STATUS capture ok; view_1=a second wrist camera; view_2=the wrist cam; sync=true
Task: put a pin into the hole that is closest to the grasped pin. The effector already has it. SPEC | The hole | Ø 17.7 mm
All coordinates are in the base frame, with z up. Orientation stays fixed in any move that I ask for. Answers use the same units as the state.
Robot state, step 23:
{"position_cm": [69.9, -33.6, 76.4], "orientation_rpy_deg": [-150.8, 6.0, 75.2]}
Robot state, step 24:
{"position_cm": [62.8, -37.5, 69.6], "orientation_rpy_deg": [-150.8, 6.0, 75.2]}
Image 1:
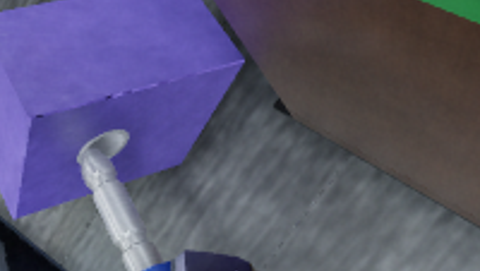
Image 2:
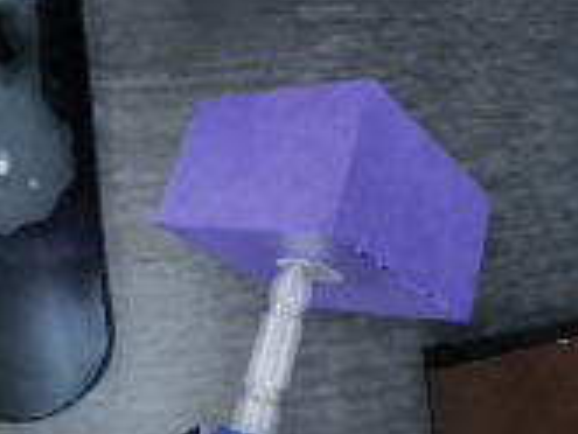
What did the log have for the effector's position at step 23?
[69.9, -33.6, 76.4]
